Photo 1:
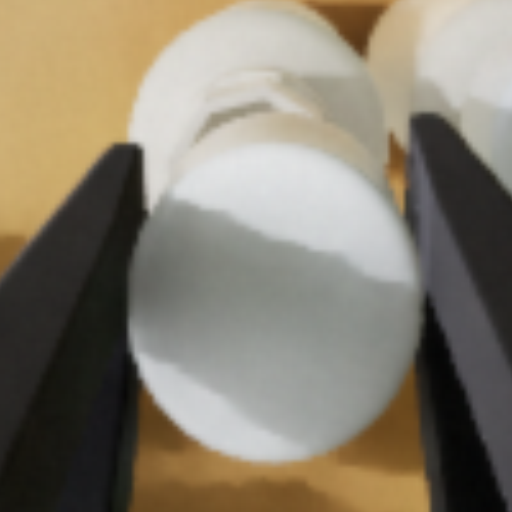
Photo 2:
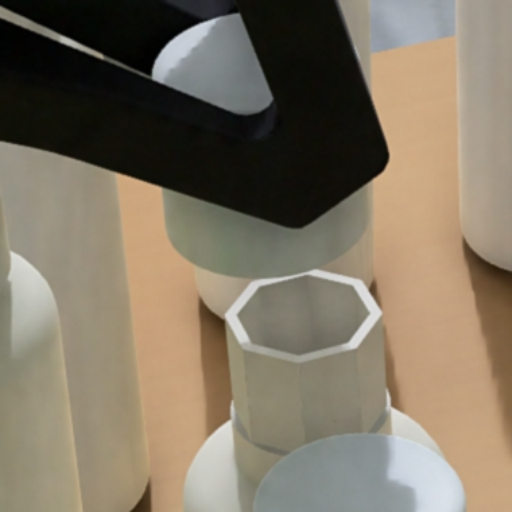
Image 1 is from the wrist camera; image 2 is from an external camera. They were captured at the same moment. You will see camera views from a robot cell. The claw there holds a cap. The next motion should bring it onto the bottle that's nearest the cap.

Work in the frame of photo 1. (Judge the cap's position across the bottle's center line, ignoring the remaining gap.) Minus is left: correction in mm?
-3 mm
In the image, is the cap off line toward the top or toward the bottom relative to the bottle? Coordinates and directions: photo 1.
Toward the bottom
